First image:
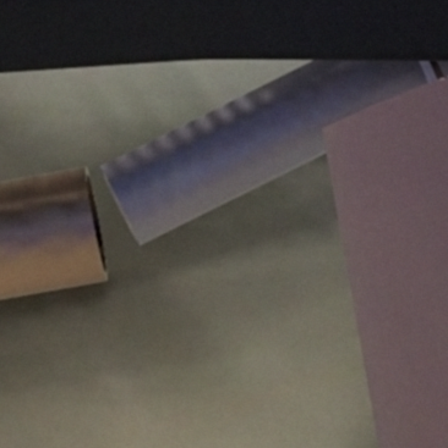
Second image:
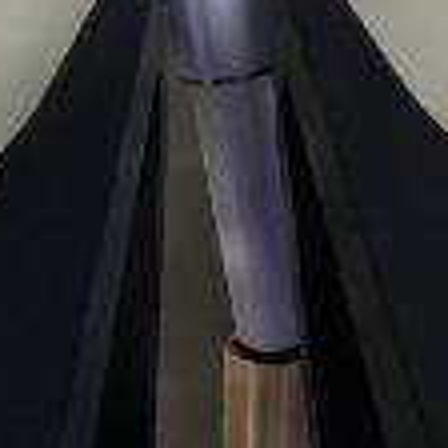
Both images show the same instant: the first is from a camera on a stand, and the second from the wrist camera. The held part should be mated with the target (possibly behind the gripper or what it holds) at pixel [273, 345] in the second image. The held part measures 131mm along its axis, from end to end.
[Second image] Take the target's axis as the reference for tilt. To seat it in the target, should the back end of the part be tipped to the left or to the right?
right
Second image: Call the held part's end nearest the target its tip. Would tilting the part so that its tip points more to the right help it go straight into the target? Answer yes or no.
no
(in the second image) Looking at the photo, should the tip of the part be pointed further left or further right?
It should be pointed further left.
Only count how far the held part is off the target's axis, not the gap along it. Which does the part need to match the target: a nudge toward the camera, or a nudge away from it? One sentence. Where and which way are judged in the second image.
It needs a nudge away from the camera.
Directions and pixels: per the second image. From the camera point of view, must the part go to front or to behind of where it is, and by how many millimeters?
To behind, 1.6 mm
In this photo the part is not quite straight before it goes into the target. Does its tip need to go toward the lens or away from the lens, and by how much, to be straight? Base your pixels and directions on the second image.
Toward the lens, 13°
